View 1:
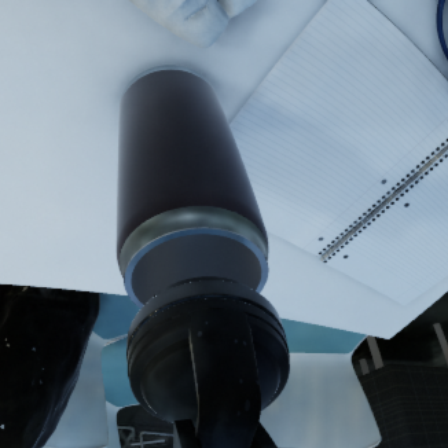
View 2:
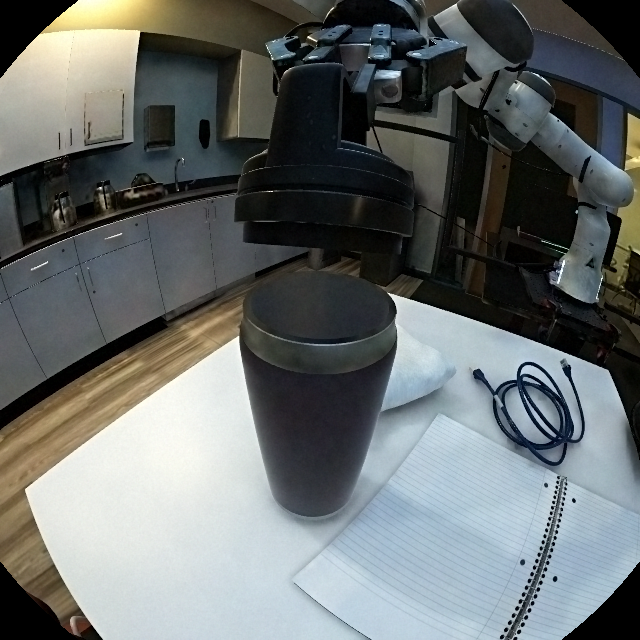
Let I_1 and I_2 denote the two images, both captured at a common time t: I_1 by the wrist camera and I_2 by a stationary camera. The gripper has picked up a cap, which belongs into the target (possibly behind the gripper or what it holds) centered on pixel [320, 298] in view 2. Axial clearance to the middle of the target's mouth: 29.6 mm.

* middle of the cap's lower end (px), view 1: (204, 332)
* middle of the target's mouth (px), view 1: (197, 280)
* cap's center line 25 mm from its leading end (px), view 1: (209, 369)
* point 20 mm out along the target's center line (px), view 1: (201, 311)
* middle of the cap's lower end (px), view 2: (321, 245)
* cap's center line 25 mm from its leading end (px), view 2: (326, 189)
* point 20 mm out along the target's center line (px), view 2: (321, 261)
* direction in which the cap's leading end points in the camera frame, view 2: [-0.08, 0.95, 0.30]
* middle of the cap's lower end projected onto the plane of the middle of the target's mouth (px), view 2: (319, 303)
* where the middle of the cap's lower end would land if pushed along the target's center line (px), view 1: (198, 287)

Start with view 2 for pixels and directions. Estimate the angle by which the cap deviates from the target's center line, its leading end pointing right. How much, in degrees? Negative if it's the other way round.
-2

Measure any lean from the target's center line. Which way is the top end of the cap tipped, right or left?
It's tipped right.

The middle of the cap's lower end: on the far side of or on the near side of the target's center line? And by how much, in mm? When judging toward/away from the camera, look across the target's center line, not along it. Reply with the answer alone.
5 mm to the near side

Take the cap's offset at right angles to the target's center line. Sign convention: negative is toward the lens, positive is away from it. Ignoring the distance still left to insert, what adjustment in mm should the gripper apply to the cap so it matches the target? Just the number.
5

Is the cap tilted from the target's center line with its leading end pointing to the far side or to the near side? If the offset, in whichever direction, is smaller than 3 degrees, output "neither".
near side

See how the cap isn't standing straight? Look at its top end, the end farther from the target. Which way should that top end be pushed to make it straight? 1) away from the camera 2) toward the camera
2

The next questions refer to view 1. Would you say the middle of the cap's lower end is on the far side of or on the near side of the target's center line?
far side

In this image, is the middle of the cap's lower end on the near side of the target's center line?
no
